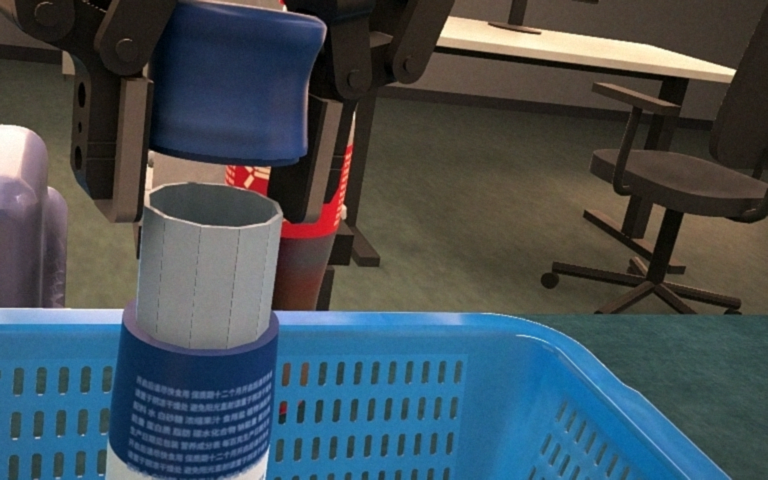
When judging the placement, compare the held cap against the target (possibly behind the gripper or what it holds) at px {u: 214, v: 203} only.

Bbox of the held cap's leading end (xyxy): [144, 137, 298, 166]
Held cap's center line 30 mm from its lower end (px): (232, 39)
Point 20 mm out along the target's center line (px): (220, 134)
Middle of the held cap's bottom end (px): (223, 151)
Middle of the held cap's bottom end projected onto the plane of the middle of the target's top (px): (217, 206)

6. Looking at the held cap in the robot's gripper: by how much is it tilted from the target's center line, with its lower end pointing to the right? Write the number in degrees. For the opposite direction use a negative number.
0.8

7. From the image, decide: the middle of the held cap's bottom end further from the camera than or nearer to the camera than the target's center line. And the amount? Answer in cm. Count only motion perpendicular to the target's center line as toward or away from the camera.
Nearer, 0.3 cm

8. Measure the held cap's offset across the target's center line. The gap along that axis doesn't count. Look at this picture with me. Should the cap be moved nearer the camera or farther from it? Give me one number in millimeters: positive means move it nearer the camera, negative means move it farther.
-3 mm

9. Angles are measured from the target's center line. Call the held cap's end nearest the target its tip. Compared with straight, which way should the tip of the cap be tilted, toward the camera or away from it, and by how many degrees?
Away from the camera, 6.1°

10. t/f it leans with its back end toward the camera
false
